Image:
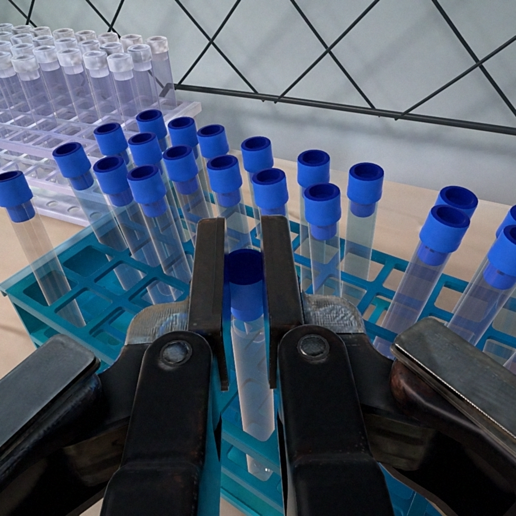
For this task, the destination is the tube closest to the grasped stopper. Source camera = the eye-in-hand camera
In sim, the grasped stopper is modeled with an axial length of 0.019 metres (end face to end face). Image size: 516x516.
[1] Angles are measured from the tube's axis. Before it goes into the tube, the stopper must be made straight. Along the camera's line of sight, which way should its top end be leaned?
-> Away from the camera
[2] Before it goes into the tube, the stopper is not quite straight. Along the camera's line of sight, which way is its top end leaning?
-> Toward the camera
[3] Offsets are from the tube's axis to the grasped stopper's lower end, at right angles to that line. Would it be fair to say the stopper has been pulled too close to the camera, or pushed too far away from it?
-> pushed
